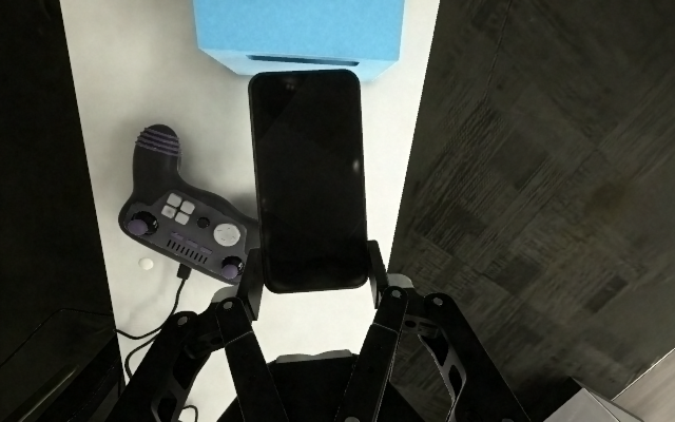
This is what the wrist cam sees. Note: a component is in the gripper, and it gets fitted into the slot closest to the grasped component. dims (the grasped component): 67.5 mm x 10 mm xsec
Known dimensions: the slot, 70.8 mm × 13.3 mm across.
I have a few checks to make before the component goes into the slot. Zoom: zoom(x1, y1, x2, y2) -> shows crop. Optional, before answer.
zoom(90, 0, 500, 410)
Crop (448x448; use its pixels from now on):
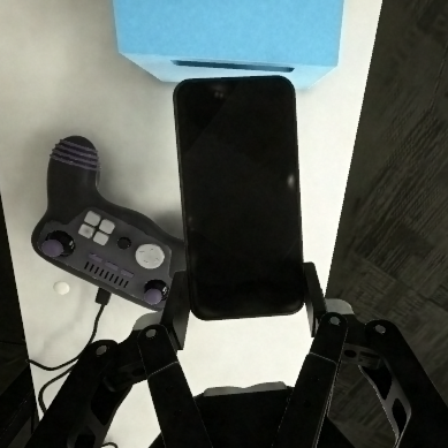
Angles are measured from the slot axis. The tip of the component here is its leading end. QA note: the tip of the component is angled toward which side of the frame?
Left
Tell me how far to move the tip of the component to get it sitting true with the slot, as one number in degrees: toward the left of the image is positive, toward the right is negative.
-4°
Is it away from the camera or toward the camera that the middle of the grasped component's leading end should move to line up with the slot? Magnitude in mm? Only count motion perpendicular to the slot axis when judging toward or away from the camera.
Unclear from this view: somewhere between 8.0 mm away and 21.0 mm away. A closer look or another angle would help.
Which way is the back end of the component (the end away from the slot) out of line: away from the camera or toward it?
Toward it
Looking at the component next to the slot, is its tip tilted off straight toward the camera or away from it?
Its tip is tilted off away from the camera.
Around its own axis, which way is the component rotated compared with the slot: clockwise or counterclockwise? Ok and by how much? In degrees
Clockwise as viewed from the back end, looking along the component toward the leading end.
Counterclockwise, 2°
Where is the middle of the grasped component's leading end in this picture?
(234, 79)
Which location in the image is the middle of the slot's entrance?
(233, 66)
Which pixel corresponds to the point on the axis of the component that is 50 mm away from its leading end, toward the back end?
(239, 170)
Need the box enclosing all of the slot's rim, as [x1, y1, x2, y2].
[169, 59, 295, 72]
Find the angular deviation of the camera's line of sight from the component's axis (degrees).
66°
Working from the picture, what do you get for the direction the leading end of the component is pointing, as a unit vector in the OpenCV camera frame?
[-0.06, -1.00, -0.08]
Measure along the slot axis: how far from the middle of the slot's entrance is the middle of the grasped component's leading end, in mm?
9.0 mm
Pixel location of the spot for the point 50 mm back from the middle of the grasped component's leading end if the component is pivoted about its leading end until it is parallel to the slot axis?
(234, 170)
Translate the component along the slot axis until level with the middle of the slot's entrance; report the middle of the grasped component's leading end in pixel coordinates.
(233, 61)
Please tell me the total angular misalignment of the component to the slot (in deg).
15°
